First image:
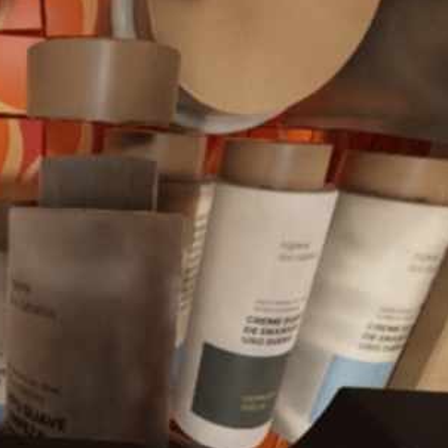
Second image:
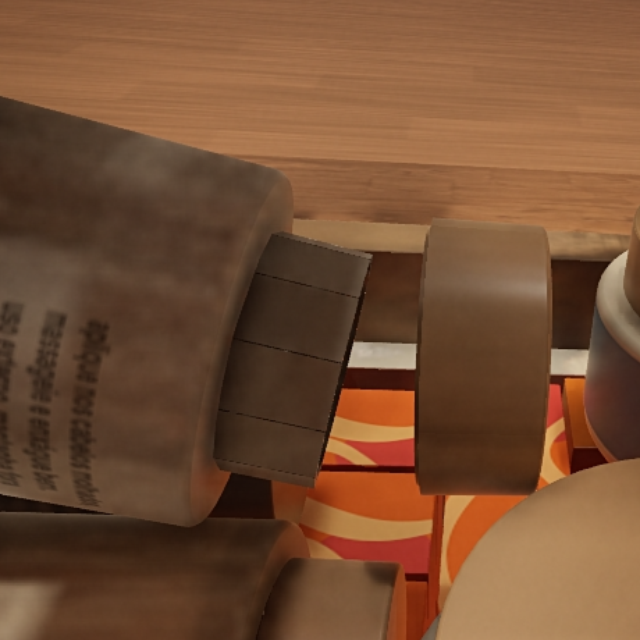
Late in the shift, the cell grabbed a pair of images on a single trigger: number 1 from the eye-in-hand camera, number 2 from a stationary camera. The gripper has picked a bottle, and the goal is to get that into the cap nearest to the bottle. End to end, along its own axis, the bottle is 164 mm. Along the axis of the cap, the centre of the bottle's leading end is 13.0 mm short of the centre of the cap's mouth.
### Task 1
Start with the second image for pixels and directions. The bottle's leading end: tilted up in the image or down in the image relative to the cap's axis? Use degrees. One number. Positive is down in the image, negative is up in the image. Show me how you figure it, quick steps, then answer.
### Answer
Leading end at (345, 369)
30 mm back along its center line: (156, 328)
If it were straight, that would be at (158, 362)
The difference has a component of 34.1 px up in the image
At about 6.21 px/mm, that's 34.1 / 6.21 = 5.5 mm
Its tail end leans asin(5.5 / 30) = 11° that way, so its leading end points down in the image
Answer: 11
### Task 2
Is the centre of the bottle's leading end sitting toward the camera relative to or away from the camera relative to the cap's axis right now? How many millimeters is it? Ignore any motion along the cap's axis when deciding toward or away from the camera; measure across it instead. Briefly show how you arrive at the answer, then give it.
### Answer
The second image: leading end at (345, 369), cap at (424, 355)
The first image: leading end at (98, 163), cap at (99, 121)
Let g be the gap along the axis, d the offset away from the second image's camera, and s the offset downward in the second image
s ≈ 2.8 mm
In the second image it looks 12.9 mm out along the axis: 1.0 g - 0.05 d = 12.9
In the first image it looks 0.6 mm across the axis (right is positive): -0.88 d + 0.47 s = 0.6
Solving: g = 12.9 mm, d = 0.8 mm
Answer: Away, 0.8 mm
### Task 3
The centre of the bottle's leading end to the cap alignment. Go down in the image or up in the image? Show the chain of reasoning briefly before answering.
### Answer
Leading end at (345, 369), cap at (424, 355)
Gap along the axis ≈ 13.0 mm
Pushed straight in, it lands at (423, 372)
Its miss has a component of 17.0 px down in the image
Scale that way ≈ 5.99 px/mm
Offset = 17.0 / 5.99 = 2.8 mm
Answer: Up
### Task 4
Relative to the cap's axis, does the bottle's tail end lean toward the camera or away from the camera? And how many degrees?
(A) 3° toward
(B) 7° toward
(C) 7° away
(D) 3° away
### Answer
B
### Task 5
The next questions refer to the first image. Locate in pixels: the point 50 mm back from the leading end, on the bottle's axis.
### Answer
(91, 308)
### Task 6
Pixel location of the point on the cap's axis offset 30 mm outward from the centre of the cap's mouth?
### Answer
(93, 214)
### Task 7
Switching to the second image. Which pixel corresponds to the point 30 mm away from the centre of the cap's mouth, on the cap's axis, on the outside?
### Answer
(239, 348)
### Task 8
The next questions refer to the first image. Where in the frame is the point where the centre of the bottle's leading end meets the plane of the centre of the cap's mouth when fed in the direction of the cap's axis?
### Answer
(101, 122)
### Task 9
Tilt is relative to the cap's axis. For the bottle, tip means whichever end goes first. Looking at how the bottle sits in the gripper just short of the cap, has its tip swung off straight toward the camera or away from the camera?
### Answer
Its tip has swung 12° away from the camera.
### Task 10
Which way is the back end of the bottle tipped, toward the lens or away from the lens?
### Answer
Toward the lens
